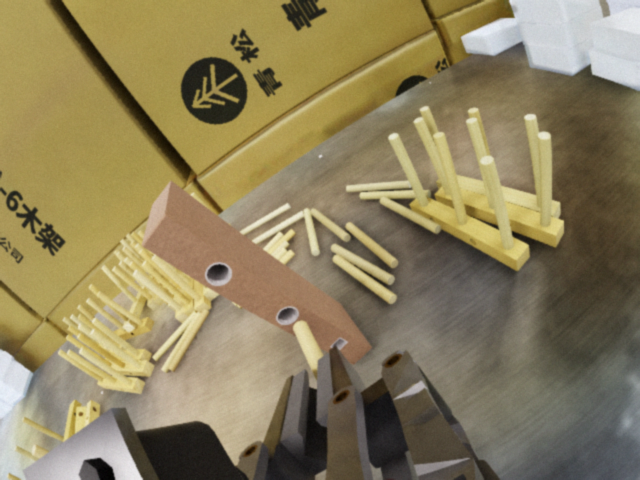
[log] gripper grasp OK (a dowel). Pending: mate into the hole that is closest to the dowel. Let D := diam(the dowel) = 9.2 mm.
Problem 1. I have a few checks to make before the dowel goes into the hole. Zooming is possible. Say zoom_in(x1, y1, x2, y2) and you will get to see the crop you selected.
zoom_in(230, 280, 330, 380)
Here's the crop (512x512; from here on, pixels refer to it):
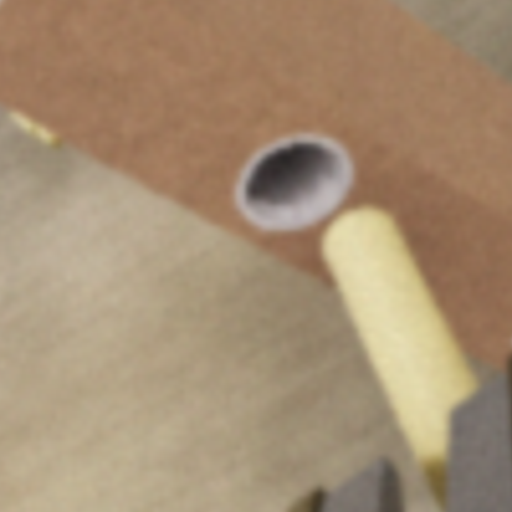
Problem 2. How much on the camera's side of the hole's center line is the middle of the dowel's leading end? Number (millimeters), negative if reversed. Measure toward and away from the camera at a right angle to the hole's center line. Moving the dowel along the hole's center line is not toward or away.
-5.2
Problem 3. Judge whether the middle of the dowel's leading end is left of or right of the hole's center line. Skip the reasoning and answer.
right
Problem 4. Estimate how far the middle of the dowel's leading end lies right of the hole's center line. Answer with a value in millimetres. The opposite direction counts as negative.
4.1
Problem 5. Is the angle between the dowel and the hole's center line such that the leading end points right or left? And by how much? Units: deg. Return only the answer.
right, 1 degree
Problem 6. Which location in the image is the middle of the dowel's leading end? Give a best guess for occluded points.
x=358, y=235
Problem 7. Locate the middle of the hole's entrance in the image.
x=295, y=183
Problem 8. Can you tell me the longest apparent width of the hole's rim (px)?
104 px
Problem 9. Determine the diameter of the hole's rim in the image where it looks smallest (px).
76 px
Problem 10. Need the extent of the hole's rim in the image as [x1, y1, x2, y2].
[245, 142, 343, 223]
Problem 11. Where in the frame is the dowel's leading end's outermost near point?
x=346, y=210
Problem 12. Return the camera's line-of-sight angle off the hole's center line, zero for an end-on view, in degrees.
43 degrees
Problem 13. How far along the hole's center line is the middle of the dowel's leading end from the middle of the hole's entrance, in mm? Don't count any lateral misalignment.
7.6 mm
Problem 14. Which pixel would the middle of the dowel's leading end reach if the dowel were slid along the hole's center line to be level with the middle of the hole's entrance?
x=338, y=196
